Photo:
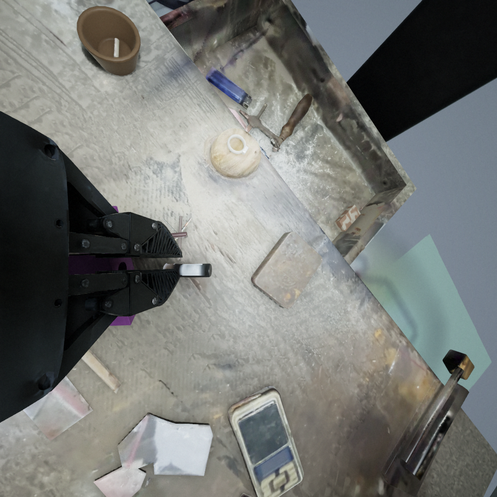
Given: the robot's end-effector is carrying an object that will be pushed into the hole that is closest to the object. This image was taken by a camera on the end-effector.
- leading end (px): [165, 269]
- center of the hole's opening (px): [122, 270]
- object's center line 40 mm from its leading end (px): [210, 270]
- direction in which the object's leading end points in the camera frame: [-0.98, 0.01, 0.17]
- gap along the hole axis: 32.3 mm
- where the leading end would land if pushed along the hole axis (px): [126, 270]

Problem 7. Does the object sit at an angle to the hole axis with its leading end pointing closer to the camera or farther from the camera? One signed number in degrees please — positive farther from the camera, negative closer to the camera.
15

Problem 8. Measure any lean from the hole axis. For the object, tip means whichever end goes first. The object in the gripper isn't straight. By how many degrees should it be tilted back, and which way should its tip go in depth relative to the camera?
15°, tip toward the camera

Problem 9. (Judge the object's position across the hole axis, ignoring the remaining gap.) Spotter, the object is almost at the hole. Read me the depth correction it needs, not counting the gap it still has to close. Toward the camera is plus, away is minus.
+6.0 mm

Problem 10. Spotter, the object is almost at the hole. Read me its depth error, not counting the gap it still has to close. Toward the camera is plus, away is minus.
-6.0 mm
